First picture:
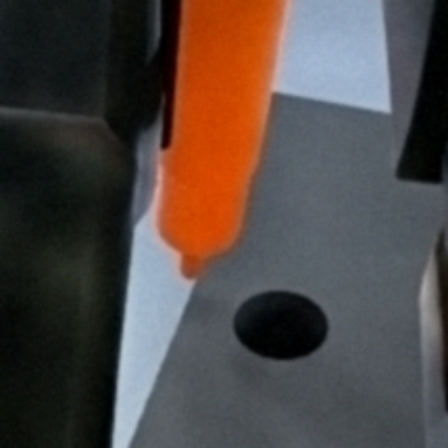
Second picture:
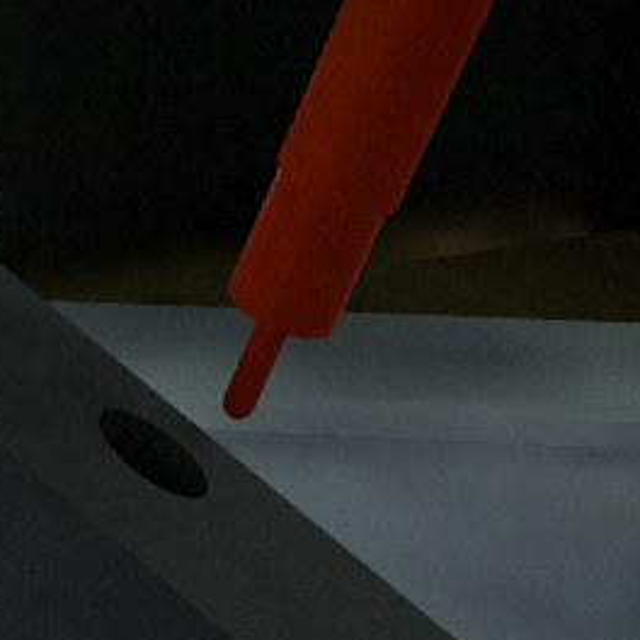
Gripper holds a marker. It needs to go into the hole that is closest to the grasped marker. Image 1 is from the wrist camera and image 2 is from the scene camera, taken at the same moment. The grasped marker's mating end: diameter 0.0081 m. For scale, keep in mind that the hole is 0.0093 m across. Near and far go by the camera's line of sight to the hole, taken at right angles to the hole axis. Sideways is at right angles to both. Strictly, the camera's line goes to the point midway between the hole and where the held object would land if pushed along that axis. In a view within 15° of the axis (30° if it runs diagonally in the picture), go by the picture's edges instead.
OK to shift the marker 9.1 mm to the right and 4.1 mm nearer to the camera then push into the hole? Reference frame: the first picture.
Not yet. Tilt the marker's back end 5° to the left and 13° further from the camera, pivoting on its leading end. Then make that move, and guide it straight in.
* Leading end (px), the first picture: (189, 274)
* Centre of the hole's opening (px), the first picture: (280, 324)
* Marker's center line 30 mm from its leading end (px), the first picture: (218, 80)
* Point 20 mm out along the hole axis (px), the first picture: (292, 167)
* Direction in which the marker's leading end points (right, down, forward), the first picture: [-0.08, 0.59, 0.80]
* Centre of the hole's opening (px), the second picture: (153, 453)
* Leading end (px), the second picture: (233, 417)
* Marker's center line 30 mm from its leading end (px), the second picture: (390, 58)
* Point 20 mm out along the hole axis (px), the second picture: (319, 237)
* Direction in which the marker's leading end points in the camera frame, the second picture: [-0.30, 0.83, 0.46]
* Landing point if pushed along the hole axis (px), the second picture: (215, 439)
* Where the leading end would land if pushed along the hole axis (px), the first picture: (189, 290)
